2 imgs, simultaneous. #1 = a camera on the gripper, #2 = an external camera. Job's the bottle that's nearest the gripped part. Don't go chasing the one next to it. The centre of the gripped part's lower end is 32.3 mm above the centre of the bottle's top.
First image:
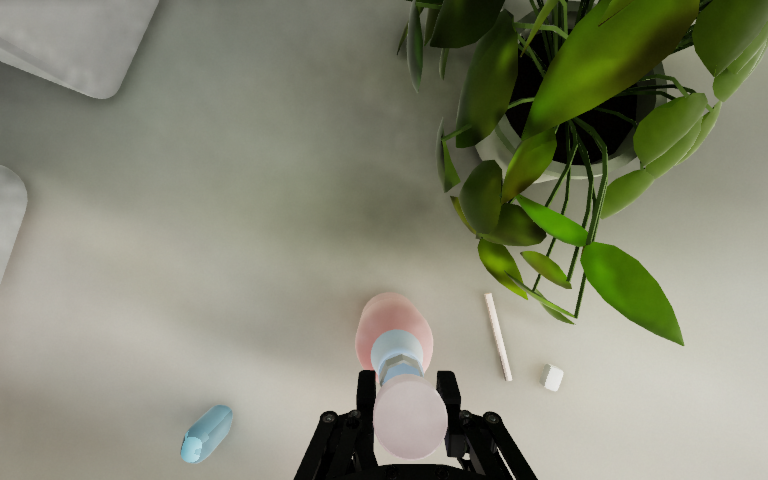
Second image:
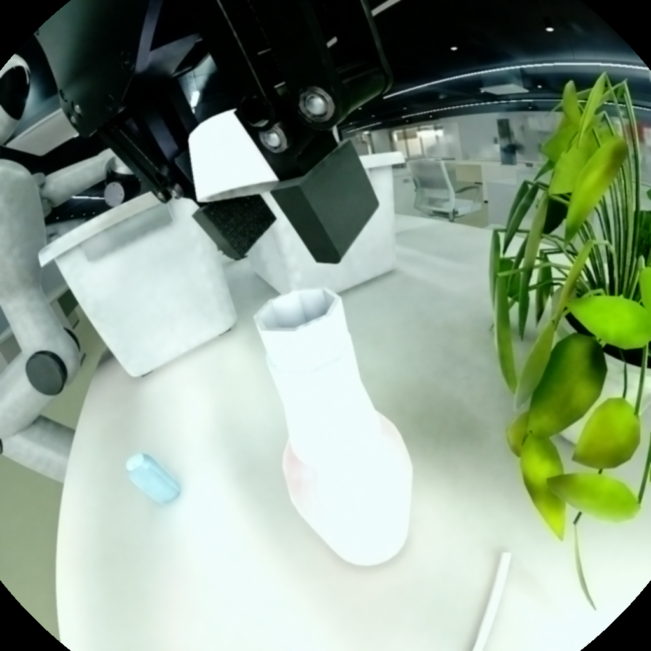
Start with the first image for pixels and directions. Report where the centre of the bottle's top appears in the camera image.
[402, 383]
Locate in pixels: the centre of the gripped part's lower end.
[407, 409]
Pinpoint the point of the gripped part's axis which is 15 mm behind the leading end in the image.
[410, 419]
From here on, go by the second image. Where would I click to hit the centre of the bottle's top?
[296, 306]
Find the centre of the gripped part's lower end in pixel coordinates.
[260, 188]
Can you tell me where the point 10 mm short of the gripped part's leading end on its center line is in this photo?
[255, 149]
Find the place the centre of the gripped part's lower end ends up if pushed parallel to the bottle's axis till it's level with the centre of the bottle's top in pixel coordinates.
[294, 307]
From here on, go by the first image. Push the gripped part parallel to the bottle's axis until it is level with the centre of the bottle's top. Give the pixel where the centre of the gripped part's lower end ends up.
[402, 384]
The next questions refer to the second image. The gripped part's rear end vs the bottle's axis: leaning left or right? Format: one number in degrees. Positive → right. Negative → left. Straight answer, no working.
6
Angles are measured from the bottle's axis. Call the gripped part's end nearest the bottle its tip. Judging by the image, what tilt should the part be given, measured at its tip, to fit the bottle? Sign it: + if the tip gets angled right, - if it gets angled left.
6°
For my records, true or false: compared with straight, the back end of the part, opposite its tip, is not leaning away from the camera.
False
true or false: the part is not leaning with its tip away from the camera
true
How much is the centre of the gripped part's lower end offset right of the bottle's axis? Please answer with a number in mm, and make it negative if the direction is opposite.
-0.5
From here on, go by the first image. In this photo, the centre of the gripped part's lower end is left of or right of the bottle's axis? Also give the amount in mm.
left, 0.3 mm
